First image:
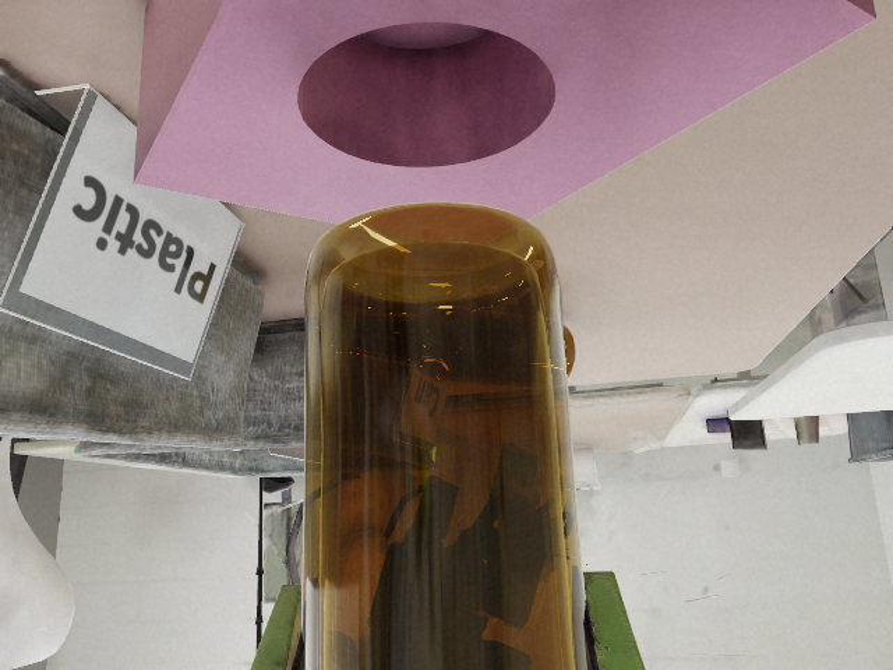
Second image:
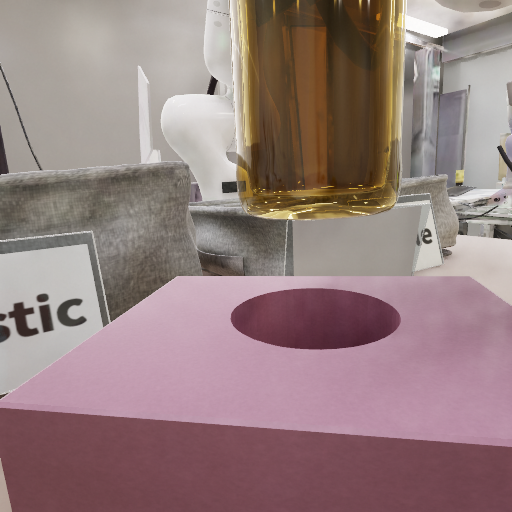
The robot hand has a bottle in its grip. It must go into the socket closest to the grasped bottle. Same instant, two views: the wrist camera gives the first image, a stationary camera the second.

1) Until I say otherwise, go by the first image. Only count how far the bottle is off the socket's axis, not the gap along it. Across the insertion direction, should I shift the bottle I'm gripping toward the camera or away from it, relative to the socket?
I should shift it away from the camera.
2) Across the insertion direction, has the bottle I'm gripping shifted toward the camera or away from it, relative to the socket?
It has shifted toward the camera.
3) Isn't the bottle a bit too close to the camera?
Yes
